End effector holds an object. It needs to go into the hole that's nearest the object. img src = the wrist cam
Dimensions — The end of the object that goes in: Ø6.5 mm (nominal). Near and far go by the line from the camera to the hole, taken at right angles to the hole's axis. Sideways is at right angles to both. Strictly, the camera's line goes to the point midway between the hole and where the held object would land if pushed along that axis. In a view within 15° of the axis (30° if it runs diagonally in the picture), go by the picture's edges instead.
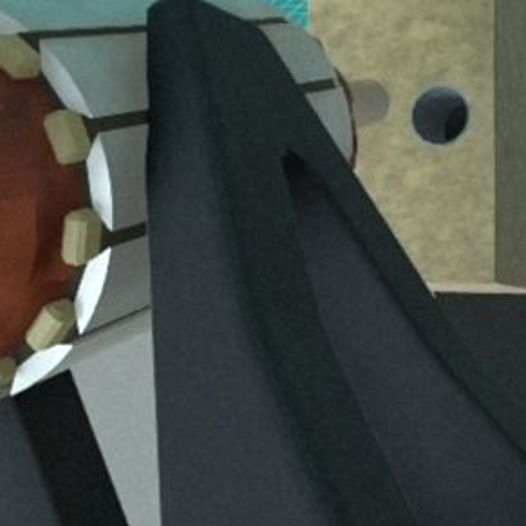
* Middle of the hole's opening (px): [439, 115]
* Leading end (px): [369, 101]
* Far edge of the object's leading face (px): [348, 93]
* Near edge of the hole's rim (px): [465, 126]
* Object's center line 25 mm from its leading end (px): [299, 117]
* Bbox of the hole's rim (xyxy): [412, 86, 467, 144]
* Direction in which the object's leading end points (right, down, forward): [0.48, -0.07, 0.88]
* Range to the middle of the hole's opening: 21.1 cm
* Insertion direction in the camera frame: [0.51, 0.17, 0.84]
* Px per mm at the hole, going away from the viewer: 6.2
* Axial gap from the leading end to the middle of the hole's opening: 23.2 mm
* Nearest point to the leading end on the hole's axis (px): [383, 89]
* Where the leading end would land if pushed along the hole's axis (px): [426, 126]

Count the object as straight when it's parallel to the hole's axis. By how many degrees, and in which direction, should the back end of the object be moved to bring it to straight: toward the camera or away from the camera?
8°, away from the camera

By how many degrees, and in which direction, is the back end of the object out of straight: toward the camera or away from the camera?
8°, toward the camera

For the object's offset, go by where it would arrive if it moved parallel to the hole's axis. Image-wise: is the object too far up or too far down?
Too far down

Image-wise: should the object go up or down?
Up

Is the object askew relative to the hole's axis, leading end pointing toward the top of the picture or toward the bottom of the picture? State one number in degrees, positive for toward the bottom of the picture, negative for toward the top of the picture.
-12

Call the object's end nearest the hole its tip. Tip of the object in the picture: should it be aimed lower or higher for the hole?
lower

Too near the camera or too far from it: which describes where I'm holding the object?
Too far from it.
